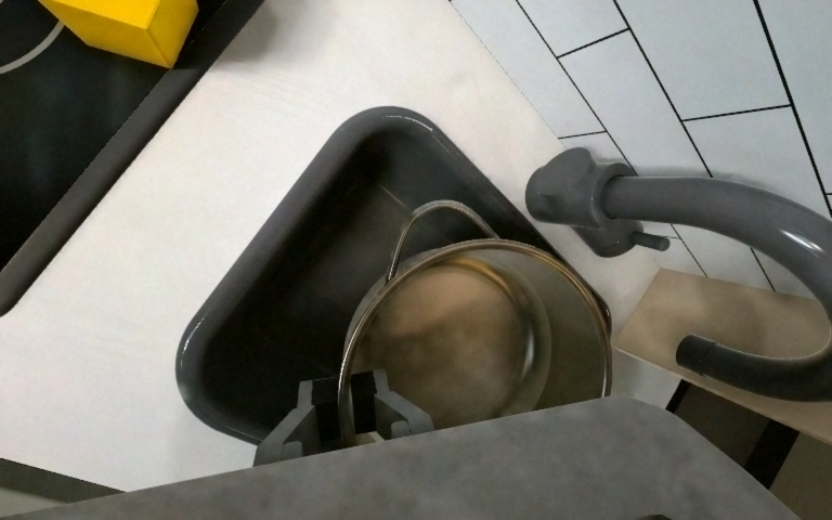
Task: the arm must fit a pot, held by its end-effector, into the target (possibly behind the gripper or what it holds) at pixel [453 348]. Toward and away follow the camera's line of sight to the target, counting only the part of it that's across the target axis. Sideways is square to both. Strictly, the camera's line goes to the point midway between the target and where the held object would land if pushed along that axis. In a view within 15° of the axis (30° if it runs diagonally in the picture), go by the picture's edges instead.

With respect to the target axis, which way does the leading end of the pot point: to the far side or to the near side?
far side

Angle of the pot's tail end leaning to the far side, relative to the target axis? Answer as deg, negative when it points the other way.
-11.6

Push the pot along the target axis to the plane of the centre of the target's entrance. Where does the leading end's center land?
(438, 342)

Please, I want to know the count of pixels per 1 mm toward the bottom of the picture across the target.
1.7

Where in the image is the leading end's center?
(446, 349)

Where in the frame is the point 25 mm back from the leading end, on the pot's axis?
(463, 364)

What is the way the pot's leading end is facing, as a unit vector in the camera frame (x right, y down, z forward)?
[-0.25, -0.07, 0.97]

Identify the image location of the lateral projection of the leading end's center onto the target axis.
(461, 355)

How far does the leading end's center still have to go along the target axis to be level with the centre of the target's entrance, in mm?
9 mm

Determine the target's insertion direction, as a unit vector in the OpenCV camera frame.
[-0.41, -0.18, 0.89]

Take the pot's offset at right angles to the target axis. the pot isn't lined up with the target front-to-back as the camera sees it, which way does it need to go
back, away from the camera

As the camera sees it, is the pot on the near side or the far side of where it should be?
the near side

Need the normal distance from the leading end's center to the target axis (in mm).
11
